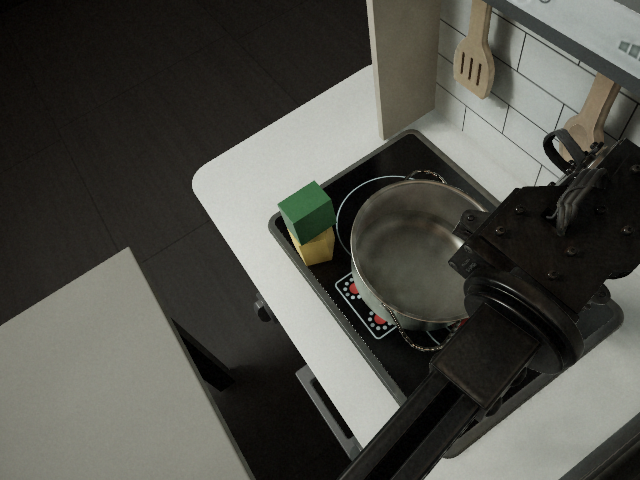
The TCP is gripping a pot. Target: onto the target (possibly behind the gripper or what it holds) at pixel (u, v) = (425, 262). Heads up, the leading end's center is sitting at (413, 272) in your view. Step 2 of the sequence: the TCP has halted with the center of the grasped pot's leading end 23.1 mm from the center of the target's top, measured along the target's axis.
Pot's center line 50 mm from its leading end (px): (428, 247)
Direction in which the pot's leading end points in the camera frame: [-0.07, 0.44, 0.90]
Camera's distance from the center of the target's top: 46.3 cm
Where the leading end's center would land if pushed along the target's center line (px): (413, 283)
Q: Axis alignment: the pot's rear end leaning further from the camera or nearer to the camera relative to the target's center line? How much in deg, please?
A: Nearer, 3°
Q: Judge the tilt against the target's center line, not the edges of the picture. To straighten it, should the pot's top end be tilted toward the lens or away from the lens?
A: Away from the lens, 3 degrees.
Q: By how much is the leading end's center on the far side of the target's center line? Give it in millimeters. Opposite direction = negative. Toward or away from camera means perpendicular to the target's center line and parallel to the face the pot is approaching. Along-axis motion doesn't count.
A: -22
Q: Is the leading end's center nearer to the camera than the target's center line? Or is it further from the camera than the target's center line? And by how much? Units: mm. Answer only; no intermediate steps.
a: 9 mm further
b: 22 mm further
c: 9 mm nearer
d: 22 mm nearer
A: d
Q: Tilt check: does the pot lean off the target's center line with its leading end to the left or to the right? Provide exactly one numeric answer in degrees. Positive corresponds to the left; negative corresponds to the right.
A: 14
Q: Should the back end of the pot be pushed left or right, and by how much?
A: Left, 14°
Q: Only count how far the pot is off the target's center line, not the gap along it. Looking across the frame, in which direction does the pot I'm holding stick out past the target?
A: To the left.
